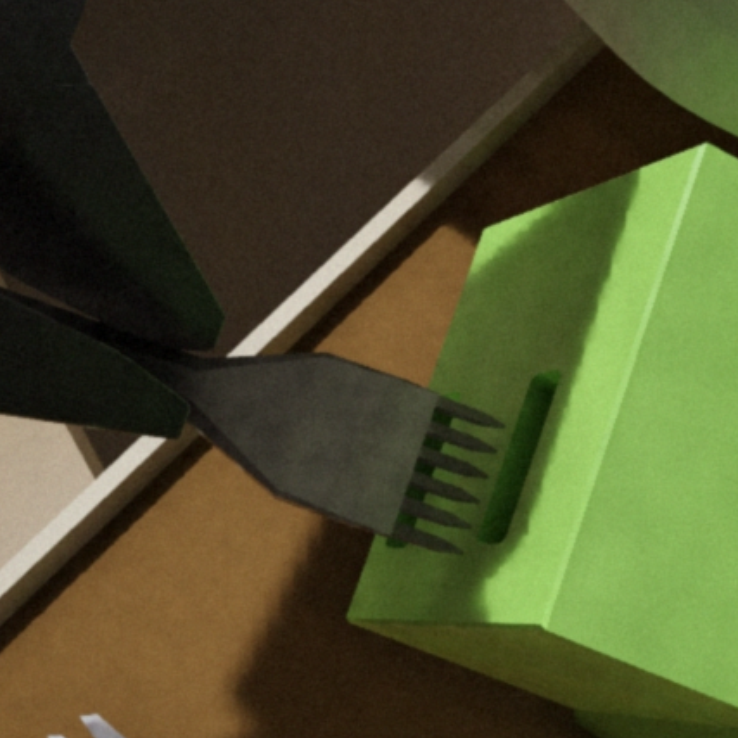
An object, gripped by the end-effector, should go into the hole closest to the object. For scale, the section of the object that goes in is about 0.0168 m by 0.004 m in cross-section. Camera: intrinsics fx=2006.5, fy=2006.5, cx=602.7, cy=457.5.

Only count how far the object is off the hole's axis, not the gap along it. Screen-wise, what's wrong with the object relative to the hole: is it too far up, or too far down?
It's too far down on the screen.
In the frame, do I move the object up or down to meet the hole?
up
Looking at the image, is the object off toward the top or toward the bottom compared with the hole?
It's off toward the bottom of the image.
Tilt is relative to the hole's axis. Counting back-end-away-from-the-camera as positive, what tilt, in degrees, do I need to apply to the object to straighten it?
-17.7 degrees
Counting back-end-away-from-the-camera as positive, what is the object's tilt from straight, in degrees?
17.7 degrees
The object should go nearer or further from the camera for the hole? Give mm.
Further, 1.6 mm.
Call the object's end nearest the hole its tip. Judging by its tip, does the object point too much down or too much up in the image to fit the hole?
up
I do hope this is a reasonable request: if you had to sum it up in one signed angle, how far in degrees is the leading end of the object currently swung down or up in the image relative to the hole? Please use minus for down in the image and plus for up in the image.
+4.2°
